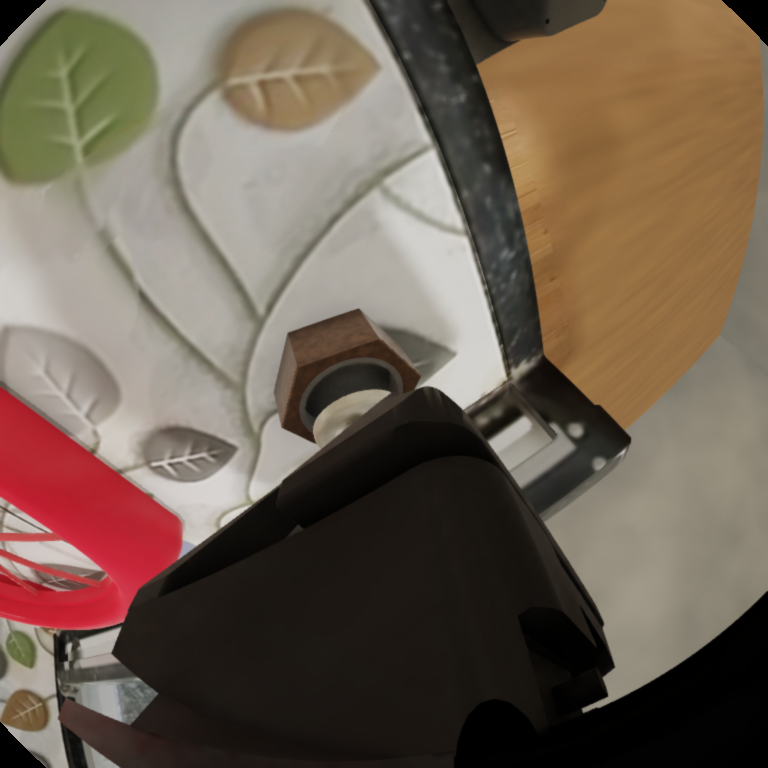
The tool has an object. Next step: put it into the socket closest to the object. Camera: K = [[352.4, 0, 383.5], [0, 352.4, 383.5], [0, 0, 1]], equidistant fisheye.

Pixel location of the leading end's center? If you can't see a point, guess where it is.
(358, 419)
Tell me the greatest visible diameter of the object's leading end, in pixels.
94 px
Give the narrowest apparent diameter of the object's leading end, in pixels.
51 px
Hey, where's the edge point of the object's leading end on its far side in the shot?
(367, 439)
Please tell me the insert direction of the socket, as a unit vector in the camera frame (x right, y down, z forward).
[-0.36, -0.62, 0.70]
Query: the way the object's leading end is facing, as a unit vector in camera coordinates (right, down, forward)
[-0.34, -0.73, 0.59]
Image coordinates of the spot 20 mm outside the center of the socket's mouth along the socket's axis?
(374, 448)
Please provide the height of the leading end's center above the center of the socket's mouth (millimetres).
4.3 mm
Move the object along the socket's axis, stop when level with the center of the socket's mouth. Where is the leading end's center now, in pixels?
(353, 410)
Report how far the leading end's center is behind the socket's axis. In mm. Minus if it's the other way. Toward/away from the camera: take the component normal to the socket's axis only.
+3.5
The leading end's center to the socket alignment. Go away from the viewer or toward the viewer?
toward
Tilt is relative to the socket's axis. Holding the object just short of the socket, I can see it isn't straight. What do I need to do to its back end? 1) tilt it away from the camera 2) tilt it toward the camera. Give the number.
2
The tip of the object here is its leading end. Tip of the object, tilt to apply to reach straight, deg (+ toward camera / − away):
-8°
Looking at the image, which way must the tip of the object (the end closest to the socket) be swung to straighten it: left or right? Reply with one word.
left
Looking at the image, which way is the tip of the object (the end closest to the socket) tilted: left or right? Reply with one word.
right
